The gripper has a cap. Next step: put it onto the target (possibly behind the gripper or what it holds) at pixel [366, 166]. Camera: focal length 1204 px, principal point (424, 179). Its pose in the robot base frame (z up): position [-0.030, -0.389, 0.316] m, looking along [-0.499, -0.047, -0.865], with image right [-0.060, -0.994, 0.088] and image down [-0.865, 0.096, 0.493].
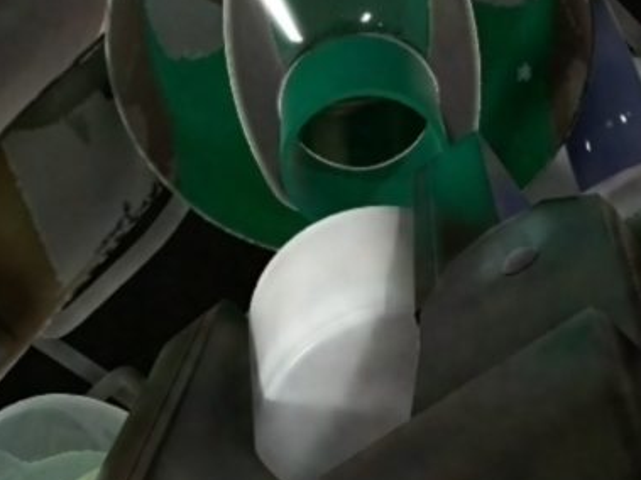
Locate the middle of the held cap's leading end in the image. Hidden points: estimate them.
(376, 320)

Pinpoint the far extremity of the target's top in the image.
(372, 238)

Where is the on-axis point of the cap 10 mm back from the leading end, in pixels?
(390, 379)

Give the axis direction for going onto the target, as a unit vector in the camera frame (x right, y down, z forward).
[-0.09, -0.49, 0.87]

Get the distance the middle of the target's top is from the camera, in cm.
14.2 cm

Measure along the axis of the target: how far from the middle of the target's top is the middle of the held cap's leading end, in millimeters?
34.8 mm

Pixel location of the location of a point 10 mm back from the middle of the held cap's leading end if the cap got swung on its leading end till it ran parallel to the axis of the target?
(383, 390)

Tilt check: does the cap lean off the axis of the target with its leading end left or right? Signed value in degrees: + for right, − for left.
-4

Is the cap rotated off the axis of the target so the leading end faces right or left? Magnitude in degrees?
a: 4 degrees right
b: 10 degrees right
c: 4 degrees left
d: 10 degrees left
c

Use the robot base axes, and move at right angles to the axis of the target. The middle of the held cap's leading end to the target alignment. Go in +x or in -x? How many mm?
3.1 mm -x

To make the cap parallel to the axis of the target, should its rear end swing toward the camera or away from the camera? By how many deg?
6 degrees away

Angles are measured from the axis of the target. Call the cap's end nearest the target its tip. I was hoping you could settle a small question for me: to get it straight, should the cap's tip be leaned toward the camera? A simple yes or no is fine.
Yes

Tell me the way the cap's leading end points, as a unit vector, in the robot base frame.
[-0.10, 0.07, -0.99]

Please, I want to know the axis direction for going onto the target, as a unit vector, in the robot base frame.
[0.00, 0.00, -1.00]

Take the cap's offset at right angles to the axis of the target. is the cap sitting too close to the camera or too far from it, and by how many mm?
too close to the camera, 3.1 mm

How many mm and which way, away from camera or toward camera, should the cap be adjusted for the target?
3.1 mm away from the camera.

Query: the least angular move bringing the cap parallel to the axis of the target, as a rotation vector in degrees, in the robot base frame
[-4, -6, 0]
